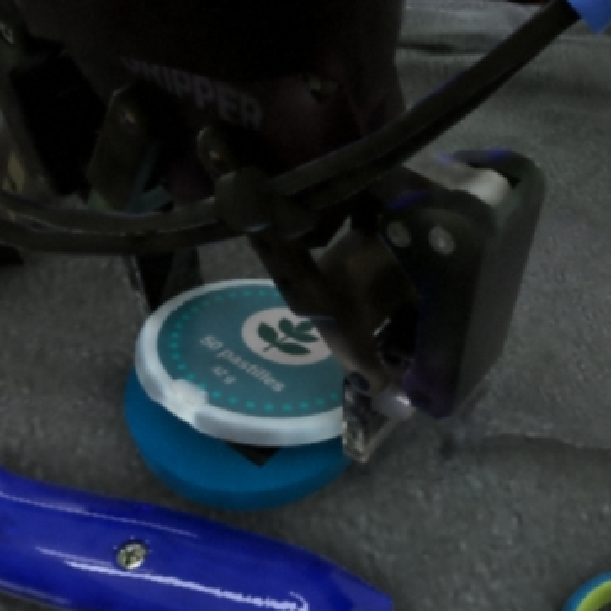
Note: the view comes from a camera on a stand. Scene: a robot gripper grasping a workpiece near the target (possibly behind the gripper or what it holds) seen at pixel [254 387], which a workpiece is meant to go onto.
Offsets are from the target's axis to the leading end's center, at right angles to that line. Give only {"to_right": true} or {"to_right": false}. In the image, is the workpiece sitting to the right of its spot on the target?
{"to_right": true}
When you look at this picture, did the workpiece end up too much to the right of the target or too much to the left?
right
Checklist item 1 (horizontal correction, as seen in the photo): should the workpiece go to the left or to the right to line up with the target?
Left
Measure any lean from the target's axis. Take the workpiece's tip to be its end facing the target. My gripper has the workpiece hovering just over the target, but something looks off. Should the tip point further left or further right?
Further right.
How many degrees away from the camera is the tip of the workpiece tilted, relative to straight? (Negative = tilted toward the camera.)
-10°
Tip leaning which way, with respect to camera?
Toward the camera.
